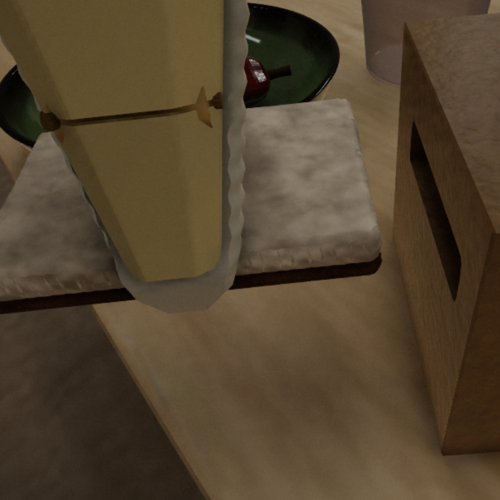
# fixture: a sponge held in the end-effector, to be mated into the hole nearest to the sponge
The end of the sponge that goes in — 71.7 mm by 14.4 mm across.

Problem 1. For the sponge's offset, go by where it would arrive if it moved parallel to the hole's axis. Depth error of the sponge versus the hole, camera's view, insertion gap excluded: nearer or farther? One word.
nearer
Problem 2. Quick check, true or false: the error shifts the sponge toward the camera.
True
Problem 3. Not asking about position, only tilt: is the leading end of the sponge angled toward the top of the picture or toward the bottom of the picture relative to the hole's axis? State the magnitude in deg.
up, 1.5 degrees
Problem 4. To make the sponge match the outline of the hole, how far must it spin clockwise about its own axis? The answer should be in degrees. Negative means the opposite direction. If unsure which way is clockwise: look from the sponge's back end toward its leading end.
-0.2
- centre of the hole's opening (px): (431, 200)
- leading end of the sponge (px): (367, 174)
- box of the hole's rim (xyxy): [409, 116, 463, 305]
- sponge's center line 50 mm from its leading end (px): (199, 193)
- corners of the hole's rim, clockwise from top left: (412, 116), (463, 261), (454, 305), (409, 158)
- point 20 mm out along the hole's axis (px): (367, 205)
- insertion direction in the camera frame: [1.00, -0.08, -0.02]
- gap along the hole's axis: 21 mm
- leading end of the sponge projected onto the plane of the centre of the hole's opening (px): (436, 168)
